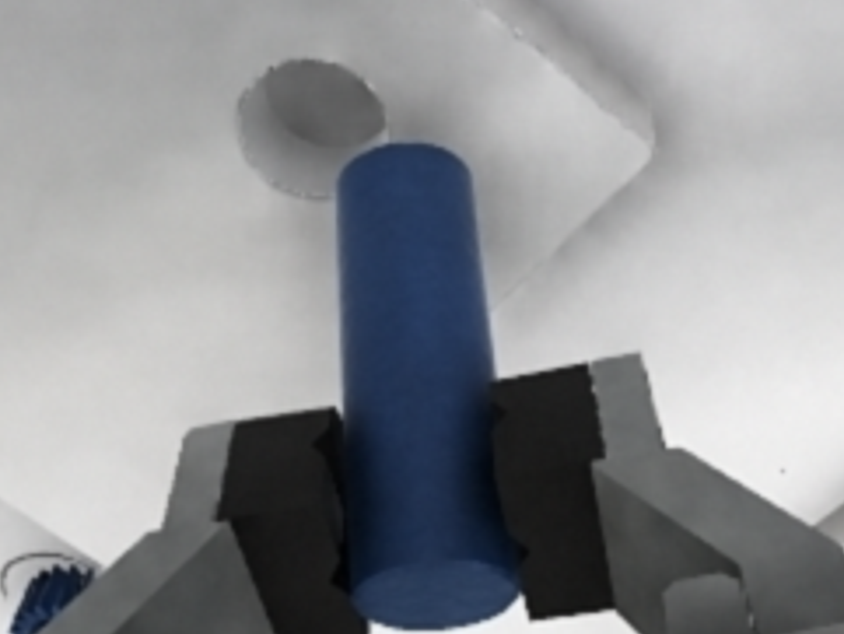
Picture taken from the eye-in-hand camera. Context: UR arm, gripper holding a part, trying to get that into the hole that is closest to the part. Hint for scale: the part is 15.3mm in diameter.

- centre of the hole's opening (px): (311, 131)
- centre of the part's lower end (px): (404, 186)
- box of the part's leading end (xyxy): [335, 139, 473, 230]
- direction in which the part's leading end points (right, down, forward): [-0.10, -0.81, 0.58]
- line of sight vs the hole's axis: 27 degrees
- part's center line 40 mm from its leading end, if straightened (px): (349, 403)
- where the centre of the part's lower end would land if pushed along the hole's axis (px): (411, 159)

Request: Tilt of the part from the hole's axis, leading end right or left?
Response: left

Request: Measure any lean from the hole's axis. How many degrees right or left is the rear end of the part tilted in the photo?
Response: 15° right.

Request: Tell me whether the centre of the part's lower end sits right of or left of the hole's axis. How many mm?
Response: right, 11.9 mm

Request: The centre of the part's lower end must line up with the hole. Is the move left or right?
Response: left

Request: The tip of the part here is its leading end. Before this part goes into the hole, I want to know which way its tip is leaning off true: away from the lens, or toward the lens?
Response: Toward the lens

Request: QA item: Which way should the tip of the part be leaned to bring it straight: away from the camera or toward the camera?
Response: The tip should be leaned 18° away from the camera.
